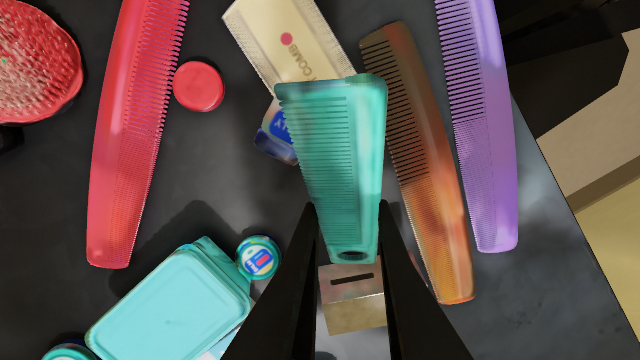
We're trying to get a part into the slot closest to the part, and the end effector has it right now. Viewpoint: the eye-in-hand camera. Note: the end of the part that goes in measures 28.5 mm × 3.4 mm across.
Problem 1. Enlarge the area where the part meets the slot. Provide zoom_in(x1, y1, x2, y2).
zoom_in(230, 60, 500, 330)
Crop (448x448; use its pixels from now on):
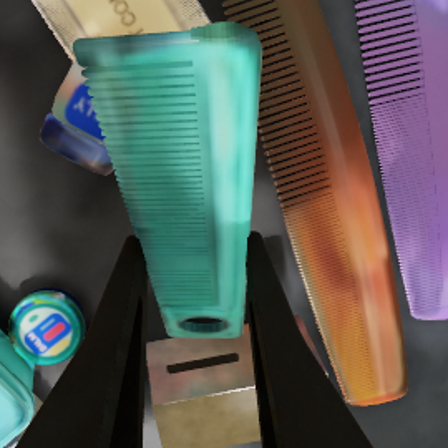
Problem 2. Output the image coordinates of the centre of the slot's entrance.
(202, 363)
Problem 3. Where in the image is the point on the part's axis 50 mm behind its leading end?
(197, 284)
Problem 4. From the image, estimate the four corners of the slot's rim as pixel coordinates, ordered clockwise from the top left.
(165, 365), (237, 352), (240, 360), (166, 374)
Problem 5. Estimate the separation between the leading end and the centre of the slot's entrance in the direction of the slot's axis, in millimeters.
16 mm
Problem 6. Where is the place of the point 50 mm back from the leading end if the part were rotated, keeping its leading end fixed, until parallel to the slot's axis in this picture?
(190, 228)
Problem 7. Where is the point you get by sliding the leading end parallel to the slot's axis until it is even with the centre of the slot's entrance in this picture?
(209, 362)
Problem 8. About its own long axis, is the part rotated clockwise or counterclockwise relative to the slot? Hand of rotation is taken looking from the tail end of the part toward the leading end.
Clockwise
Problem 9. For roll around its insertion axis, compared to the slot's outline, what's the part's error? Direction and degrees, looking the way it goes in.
Clockwise 12°
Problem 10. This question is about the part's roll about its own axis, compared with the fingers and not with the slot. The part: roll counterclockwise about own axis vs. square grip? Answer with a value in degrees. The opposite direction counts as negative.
-1
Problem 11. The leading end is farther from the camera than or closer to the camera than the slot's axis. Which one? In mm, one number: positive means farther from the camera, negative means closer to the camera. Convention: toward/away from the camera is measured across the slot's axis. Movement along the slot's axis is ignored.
0
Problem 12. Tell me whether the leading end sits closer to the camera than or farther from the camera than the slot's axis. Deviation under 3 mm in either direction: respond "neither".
neither
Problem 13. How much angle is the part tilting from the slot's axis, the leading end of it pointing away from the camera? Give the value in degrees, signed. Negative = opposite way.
26
